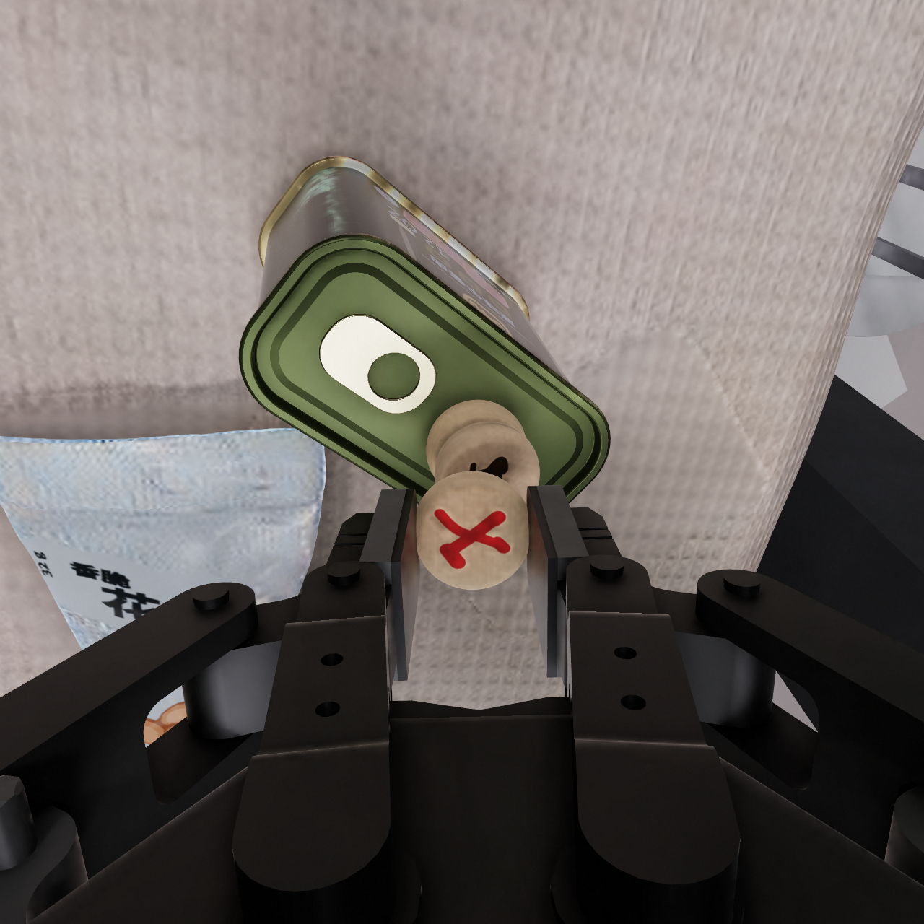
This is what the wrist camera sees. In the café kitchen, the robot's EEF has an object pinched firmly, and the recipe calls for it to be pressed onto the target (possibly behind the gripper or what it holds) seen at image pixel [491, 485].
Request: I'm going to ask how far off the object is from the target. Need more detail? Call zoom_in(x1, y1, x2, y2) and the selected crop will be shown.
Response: zoom_in(340, 370, 630, 660)
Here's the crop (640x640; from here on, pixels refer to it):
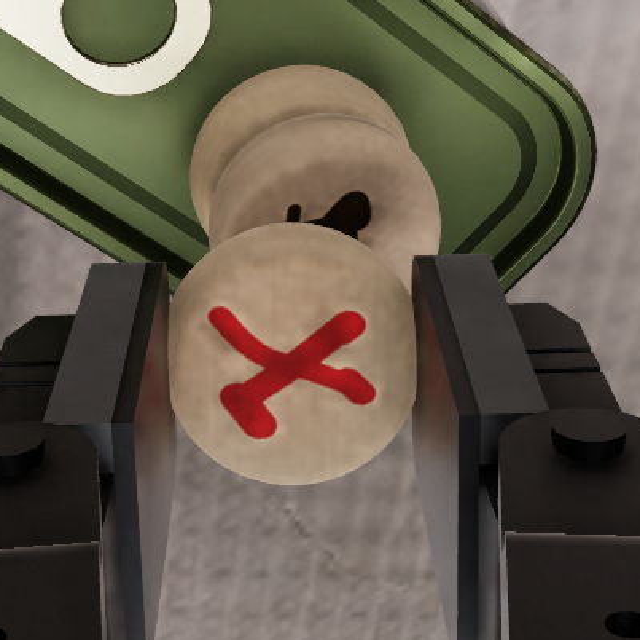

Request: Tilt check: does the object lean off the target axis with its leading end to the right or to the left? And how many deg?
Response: Right, 5 deg

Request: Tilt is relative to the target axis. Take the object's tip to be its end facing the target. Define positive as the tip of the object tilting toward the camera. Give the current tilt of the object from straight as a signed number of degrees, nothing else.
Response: -17
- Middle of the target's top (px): [334, 253]
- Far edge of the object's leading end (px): [324, 440]
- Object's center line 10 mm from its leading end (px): [292, 373]
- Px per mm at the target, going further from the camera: 7.8
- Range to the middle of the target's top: 17.8 cm
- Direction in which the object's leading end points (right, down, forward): [0.00, -0.29, 0.96]

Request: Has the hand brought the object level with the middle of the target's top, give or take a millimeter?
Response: No
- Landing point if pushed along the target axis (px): [268, 260]
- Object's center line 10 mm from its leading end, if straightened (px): [310, 397]
